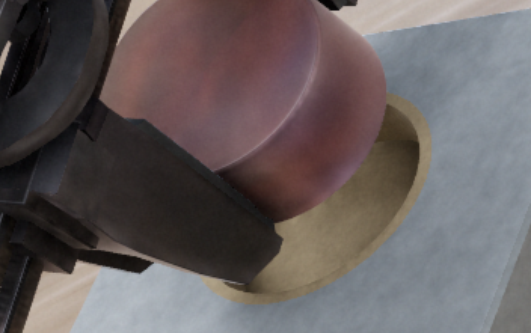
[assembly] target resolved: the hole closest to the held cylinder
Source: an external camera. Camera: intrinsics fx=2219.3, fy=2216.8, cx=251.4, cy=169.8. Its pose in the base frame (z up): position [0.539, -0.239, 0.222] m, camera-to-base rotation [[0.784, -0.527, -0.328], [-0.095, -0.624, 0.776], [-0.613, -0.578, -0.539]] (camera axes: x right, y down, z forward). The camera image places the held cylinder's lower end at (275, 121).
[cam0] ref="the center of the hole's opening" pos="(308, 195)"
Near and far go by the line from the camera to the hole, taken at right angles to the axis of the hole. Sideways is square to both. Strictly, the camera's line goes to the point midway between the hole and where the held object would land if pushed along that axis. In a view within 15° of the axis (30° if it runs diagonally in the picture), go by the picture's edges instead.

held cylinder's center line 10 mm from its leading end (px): (235, 93)
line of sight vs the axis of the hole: 56°
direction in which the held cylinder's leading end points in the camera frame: [0.59, 0.40, 0.70]
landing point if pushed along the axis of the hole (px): (327, 172)
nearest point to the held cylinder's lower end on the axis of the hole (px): (255, 144)
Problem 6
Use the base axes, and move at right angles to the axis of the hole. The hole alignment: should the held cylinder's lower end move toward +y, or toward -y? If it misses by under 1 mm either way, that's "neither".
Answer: -y
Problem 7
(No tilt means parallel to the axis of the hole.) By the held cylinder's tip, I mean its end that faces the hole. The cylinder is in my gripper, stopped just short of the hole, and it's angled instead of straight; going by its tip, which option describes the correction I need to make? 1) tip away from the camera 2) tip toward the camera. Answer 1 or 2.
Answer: 2
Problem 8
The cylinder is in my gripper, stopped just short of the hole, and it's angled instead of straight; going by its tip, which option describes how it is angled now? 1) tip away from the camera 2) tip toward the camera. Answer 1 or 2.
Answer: 1
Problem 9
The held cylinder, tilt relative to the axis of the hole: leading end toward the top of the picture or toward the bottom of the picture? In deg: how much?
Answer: 6° up
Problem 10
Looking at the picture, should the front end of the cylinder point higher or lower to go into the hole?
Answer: lower
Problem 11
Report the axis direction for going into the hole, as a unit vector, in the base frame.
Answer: [0.00, 0.00, -1.00]
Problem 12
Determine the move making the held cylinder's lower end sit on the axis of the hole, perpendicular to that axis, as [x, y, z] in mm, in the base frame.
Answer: [-4.1, -2.0, 0.0]
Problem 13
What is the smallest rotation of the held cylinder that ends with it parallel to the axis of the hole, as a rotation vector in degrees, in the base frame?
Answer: [-14, 1, 0]
